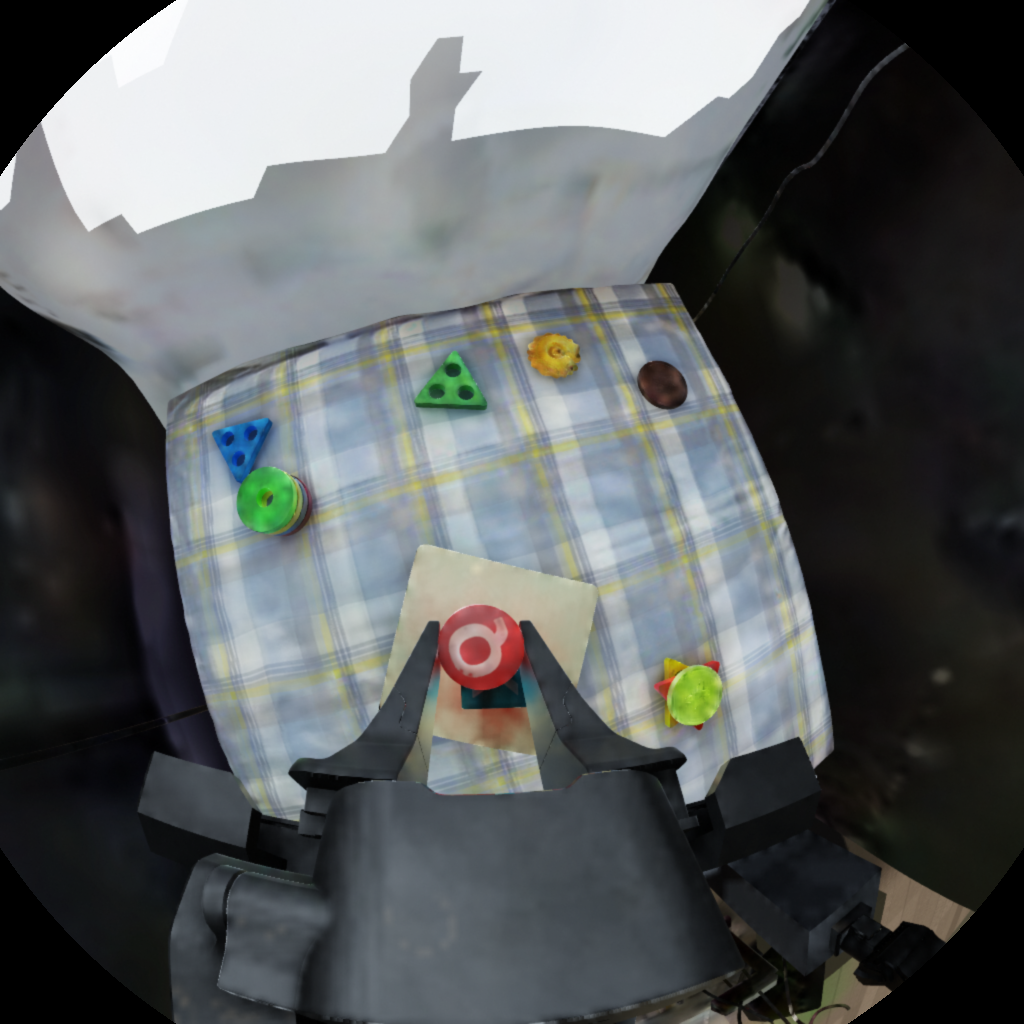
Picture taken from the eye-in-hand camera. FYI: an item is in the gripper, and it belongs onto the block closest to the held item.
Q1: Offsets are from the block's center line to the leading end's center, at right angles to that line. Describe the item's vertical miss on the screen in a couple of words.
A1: Too far up
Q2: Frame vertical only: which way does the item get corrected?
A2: Toward the bottom
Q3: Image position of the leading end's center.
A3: (478, 640)
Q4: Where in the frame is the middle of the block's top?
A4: (495, 676)
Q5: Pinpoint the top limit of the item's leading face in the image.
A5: (478, 603)
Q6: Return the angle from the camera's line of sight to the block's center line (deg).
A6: 12
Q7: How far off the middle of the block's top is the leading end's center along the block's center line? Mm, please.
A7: Hard to tell when looking along the axis: roughly 0 to 16 mm. A side view would help.
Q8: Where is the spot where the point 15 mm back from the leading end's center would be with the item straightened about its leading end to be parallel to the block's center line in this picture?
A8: (479, 644)
